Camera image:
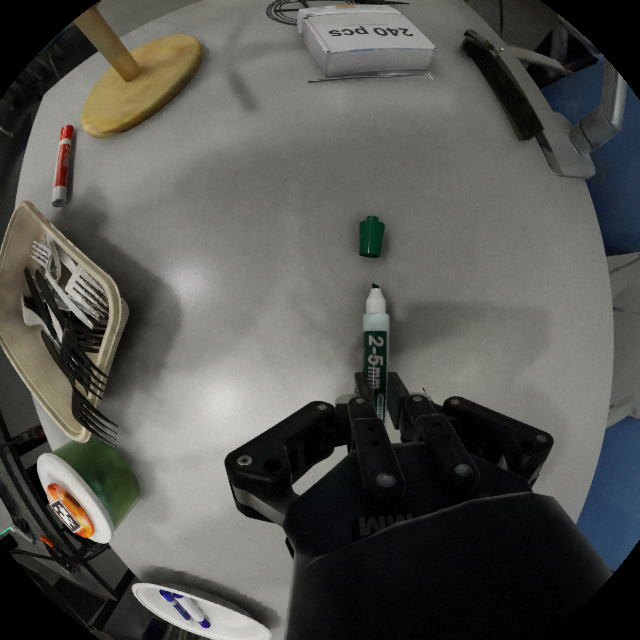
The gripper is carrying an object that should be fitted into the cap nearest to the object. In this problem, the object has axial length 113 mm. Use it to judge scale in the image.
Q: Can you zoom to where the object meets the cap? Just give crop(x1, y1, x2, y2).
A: crop(320, 220, 420, 320)
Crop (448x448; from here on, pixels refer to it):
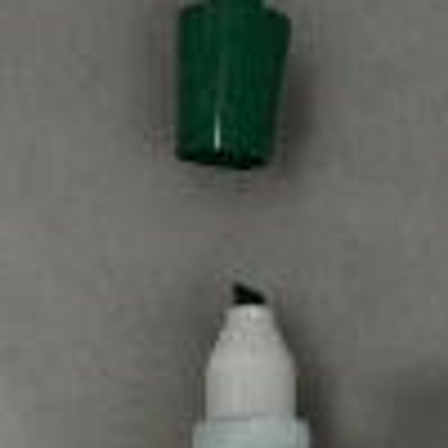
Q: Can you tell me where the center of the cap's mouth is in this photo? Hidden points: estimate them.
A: (224, 159)
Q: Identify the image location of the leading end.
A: (243, 281)
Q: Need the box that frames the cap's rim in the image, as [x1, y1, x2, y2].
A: [181, 149, 267, 168]
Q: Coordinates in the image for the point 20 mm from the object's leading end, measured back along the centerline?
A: (244, 411)
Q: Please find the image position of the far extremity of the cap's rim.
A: (224, 168)
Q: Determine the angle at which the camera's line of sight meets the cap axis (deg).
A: 78 degrees
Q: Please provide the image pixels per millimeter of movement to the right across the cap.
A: 6.4
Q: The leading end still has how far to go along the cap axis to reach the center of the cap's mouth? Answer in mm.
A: 19.0 mm
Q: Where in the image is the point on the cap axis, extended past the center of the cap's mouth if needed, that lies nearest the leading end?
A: (214, 280)
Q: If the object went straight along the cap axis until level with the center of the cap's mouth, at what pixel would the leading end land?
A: (252, 159)
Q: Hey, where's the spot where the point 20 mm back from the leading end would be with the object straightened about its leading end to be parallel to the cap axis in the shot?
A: (230, 413)
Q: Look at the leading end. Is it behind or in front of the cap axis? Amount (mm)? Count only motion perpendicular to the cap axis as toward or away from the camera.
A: Can't tell exactly from this view: probably between 8.0 mm in front and 7.0 mm behind. A closer look or another angle would help.
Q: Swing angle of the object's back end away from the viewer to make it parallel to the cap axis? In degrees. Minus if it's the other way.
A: +10
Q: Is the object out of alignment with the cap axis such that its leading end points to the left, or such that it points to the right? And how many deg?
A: left, 6 degrees
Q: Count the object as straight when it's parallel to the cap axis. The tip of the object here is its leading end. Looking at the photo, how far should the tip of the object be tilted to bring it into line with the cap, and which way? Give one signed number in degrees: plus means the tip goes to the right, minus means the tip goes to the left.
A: 6°
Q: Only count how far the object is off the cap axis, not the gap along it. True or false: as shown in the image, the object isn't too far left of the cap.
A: True
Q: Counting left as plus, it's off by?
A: -4.4 mm
